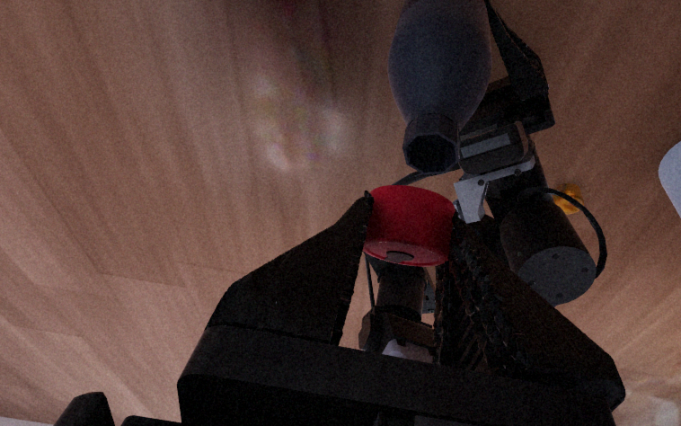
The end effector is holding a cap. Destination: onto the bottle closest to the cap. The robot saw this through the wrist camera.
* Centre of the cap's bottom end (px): (411, 203)
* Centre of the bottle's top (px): (431, 154)
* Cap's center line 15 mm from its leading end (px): (404, 243)
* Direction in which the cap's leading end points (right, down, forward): [0.16, -0.88, 0.45]
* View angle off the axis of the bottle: 40°
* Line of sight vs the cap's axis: 68°
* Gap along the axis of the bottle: 40.6 mm
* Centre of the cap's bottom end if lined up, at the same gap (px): (424, 223)
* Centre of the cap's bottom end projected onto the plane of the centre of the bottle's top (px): (420, 135)

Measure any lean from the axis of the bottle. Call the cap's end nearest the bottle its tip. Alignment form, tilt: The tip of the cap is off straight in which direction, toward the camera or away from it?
The tip is off straight by 21° toward the camera.

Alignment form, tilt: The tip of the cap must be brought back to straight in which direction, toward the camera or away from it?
The tip must be brought back 21° away from the camera.

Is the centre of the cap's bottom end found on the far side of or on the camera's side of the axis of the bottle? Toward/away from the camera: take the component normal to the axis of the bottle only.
Camera's side

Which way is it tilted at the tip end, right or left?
right
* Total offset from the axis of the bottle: 11.7 mm
